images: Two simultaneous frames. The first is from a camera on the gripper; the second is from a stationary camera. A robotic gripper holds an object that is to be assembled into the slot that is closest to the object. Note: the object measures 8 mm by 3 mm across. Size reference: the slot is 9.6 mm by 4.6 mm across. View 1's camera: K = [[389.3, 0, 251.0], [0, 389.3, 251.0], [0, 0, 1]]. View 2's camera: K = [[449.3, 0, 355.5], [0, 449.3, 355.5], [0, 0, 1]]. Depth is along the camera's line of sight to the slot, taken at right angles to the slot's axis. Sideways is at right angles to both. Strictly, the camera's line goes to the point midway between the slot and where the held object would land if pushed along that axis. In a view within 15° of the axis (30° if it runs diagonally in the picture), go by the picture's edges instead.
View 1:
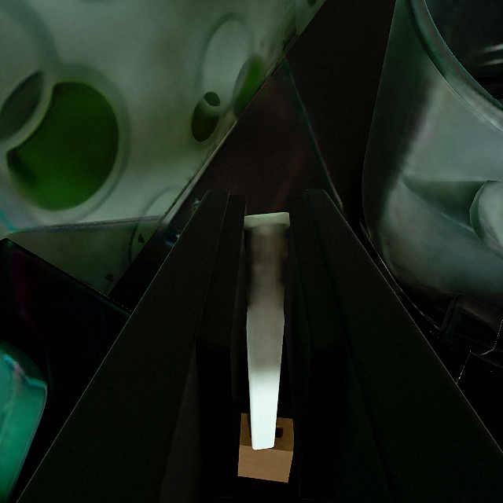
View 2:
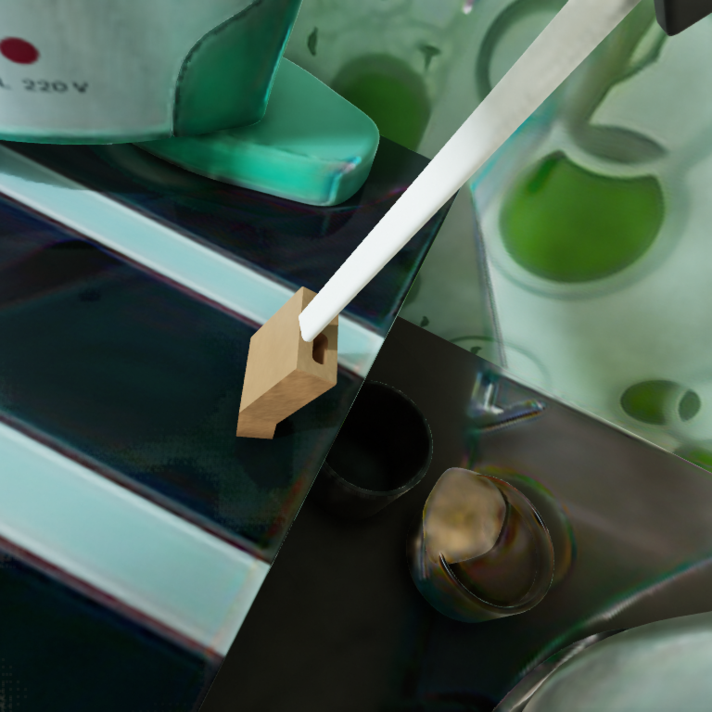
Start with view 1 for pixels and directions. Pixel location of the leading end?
[263, 444]

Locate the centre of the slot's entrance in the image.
[270, 430]

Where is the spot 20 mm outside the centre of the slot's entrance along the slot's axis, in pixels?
[272, 404]

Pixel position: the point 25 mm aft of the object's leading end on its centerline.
[263, 418]

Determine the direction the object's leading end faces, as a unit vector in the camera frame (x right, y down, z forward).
[0.02, 0.68, 0.73]

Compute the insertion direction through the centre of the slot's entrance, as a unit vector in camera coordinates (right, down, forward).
[0.00, 0.75, 0.66]

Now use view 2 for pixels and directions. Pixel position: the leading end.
[305, 327]

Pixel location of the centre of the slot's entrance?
[320, 348]

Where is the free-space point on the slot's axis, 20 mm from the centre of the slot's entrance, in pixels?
[369, 309]

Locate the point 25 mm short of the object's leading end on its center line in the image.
[360, 268]

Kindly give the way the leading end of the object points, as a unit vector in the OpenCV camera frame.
[-0.54, 0.46, 0.70]

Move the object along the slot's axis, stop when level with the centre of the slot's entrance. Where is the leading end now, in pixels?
[300, 332]

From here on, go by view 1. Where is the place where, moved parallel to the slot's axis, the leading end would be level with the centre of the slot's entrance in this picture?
[262, 447]

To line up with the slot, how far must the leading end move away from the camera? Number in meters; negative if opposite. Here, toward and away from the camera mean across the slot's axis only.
+0.006

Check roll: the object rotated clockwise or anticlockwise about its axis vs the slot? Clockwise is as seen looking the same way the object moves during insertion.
anticlockwise

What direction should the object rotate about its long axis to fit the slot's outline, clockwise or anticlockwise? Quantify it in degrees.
clockwise, 14°

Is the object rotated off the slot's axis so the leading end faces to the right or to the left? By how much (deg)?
right, 1°

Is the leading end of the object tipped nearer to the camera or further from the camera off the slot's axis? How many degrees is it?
further, 5°

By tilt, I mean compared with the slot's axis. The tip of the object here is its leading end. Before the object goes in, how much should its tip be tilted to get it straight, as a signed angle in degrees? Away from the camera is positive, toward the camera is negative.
-5°

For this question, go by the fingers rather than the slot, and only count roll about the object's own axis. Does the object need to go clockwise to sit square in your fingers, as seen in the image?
Yes
